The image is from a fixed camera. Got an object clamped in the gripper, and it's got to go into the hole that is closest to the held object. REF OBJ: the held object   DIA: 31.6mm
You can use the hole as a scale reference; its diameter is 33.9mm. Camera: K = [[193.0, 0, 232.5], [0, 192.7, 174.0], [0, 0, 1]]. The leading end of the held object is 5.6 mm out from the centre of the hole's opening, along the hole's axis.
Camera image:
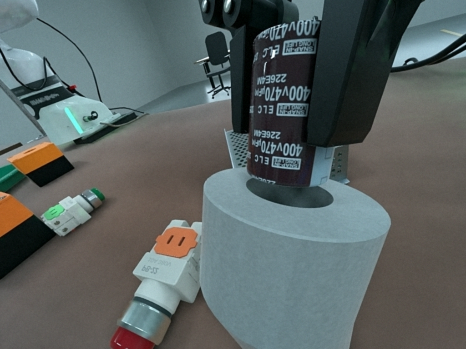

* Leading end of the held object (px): (285, 174)
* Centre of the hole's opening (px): (287, 188)
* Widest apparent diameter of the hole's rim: 89 px
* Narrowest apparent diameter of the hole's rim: 28 px
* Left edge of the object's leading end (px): (247, 169)
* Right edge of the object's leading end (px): (328, 179)
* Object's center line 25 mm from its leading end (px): (293, 108)
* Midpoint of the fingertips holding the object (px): (289, 136)
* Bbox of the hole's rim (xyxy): [245, 175, 333, 208]
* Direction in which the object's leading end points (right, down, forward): [-0.03, 0.95, 0.30]
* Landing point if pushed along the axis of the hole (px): (283, 187)
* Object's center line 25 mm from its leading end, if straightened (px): (297, 109)
